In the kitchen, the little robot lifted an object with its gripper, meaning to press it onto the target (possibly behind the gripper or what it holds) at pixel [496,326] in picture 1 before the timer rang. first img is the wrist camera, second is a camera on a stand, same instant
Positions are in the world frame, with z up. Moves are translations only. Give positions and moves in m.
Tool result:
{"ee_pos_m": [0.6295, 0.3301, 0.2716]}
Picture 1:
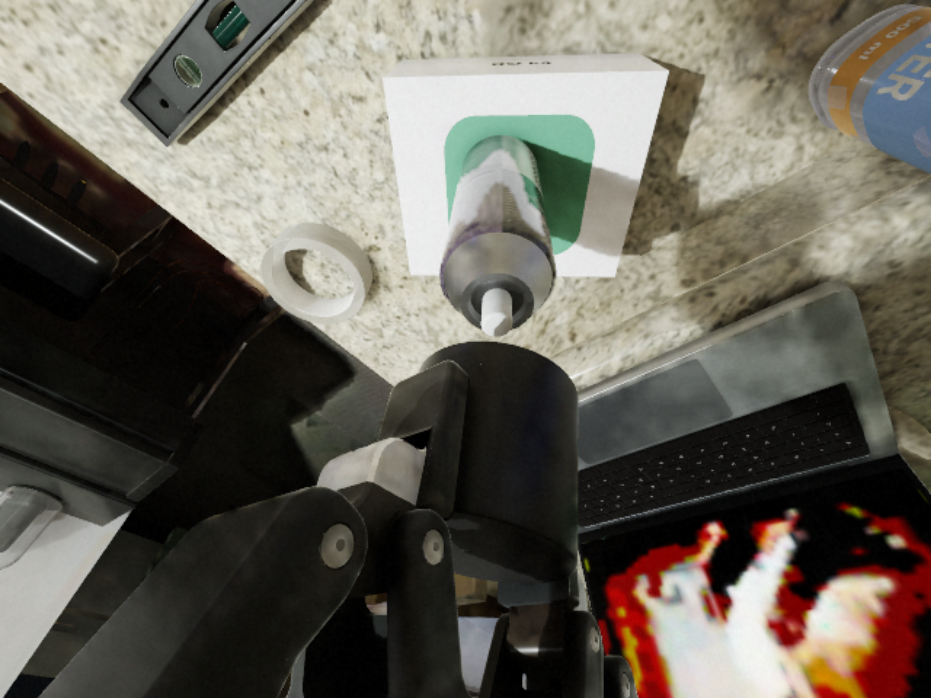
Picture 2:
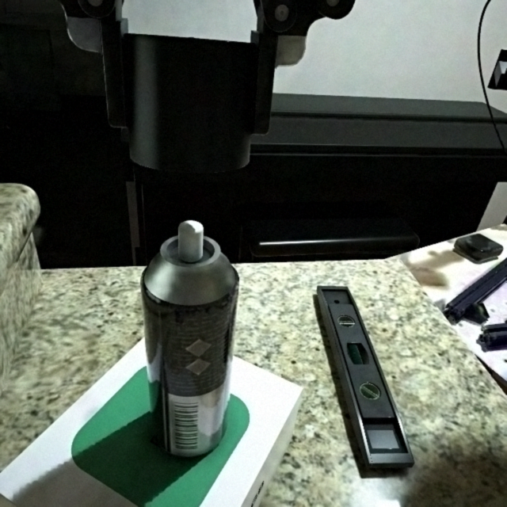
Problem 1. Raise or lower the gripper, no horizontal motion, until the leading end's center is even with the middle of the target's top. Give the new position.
[0.6295, 0.3301, 0.2371]
